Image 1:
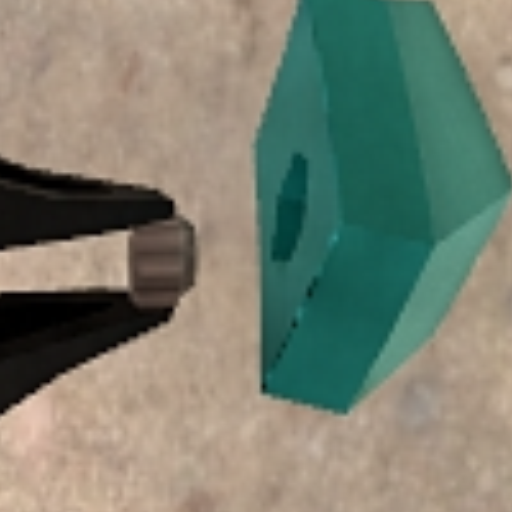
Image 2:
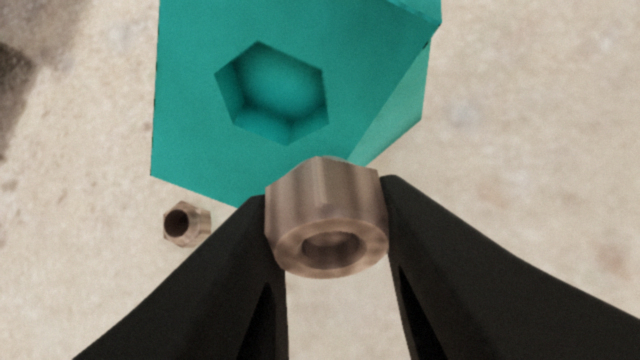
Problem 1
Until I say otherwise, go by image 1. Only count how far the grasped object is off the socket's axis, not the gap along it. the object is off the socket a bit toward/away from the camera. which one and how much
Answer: away, 7 mm
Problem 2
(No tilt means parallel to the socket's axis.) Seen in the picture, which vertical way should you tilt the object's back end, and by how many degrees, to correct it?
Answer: Up, 14.3°
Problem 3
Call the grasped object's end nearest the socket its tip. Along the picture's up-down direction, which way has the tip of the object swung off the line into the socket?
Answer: Upward
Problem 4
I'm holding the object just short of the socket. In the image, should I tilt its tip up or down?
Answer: Down
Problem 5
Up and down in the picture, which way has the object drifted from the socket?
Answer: Down
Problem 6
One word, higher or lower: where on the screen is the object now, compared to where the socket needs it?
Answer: lower
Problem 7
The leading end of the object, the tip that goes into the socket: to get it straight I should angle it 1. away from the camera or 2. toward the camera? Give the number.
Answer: 1
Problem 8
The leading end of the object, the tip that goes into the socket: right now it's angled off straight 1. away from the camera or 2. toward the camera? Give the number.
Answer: 2
